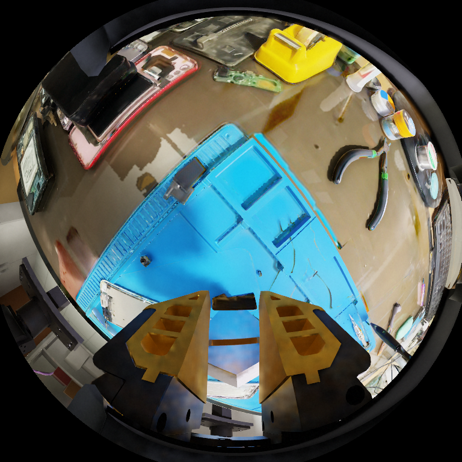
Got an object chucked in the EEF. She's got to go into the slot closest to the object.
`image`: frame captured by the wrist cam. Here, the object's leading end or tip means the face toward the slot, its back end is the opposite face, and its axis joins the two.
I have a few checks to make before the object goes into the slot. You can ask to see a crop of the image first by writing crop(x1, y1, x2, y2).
crop(180, 260, 280, 360)
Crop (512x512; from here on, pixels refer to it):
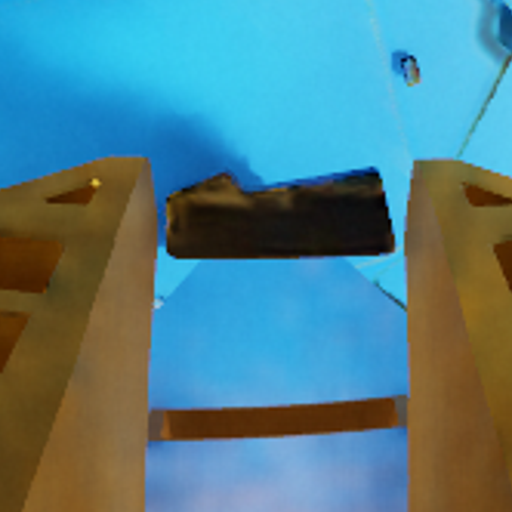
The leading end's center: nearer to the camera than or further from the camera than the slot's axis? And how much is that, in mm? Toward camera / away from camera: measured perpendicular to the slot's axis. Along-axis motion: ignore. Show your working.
Leading end at x=281, y=255, slot at x=279, y=421
Gap along the axis ≈ 24.5 mm
Pushed straight in, it lands at x=288, y=393
Its miss has a component of 27.2 px further from the camera
Scale that way ≈ 5.38 px/mm
Offset = 27.2 / 5.38 = 5.1 mm
Answer: 5.1 mm further
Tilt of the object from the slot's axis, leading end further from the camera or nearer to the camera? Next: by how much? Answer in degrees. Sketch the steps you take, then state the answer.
Leading end at x=281, y=255
10 mm back along its center line: x=279, y=180
If it were straight, that would be at x=278, y=187
The difference has a component of 7.0 px further from the camera
At about 4.78 px/mm, that's 7.0 / 4.78 = 1.5 mm
Its back end leans asin(1.5 / 10) = 9° that way, so its leading end points nearer to the camera
Answer: 9° nearer
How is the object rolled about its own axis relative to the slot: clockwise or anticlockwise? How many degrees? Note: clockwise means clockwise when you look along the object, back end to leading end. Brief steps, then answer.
Across its leading end, its midline runs from x=170, y=255 to x=393, y=251
Matched to the slot, that would run from x=169, y=258 to x=392, y=248
So it's rolled about 3° clockwise
Answer: 3° clockwise
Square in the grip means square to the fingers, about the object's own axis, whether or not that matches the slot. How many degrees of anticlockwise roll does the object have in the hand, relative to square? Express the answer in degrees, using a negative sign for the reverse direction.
0
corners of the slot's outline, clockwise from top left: x=163, y=410, x=393, y=397, x=399, y=425, x=161, y=439
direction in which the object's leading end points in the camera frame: [0.03, 1.00, 0.05]
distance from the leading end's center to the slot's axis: 5.2 mm
